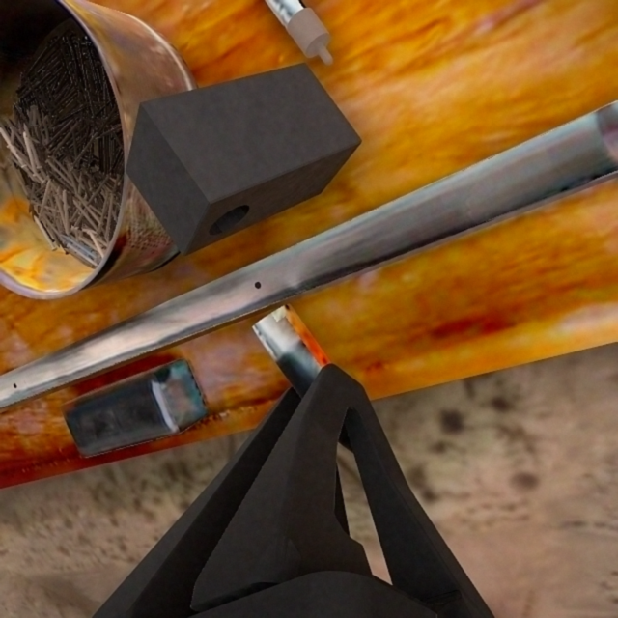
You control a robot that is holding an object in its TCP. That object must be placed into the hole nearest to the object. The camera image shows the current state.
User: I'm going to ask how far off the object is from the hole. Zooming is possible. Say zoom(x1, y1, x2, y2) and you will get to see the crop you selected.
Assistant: zoom(150, 150, 420, 420)
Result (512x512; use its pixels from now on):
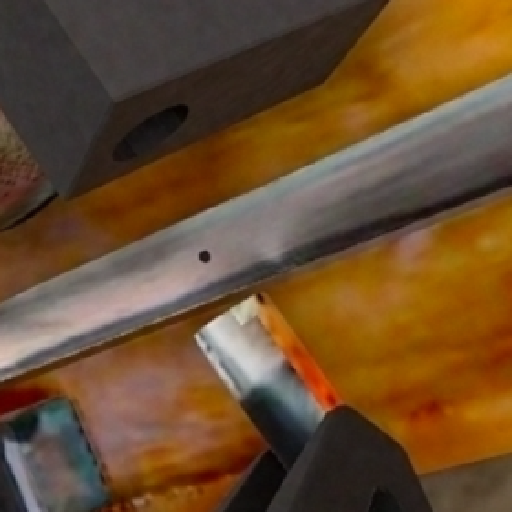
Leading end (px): (228,313)
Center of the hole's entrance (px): (150,133)
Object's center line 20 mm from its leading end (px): (300,418)
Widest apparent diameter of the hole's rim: 91 px
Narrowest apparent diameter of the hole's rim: 28 px
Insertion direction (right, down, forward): [-0.57, -0.82, 0.07]
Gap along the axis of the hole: 29.5 mm
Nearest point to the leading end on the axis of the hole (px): (258,288)
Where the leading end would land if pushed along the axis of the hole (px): (123,162)
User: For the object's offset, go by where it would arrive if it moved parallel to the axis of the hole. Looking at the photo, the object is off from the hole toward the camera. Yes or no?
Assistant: No
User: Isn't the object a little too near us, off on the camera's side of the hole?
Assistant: No
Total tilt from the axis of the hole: 0.6 degrees
